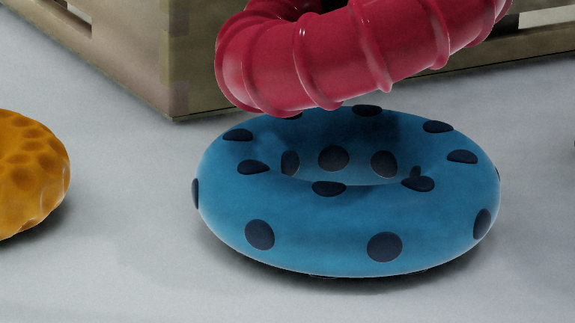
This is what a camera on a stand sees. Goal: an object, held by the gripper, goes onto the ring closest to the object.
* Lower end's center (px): (378, 63)
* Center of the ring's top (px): (349, 143)
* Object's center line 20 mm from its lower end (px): (355, 4)
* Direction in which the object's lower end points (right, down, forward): [0.37, 0.89, 0.28]
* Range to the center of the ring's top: 55.9 cm
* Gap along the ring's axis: 25.7 mm
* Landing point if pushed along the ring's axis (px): (375, 140)
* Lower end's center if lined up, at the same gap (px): (352, 65)
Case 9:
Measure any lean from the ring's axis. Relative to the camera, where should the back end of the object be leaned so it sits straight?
Toward the camera
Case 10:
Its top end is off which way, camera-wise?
Away from the camera.
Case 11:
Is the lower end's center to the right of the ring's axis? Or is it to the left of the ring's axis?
Right
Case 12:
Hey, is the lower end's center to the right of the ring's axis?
Yes
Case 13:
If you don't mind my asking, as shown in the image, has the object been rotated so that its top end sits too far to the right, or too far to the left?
Its top end sits 23° too far to the left.
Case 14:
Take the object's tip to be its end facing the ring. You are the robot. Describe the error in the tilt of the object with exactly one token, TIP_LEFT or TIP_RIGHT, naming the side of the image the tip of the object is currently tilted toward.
TIP_RIGHT
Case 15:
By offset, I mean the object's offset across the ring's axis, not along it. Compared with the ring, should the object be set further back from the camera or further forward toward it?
Further forward
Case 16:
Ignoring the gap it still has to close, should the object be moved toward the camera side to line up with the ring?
Yes
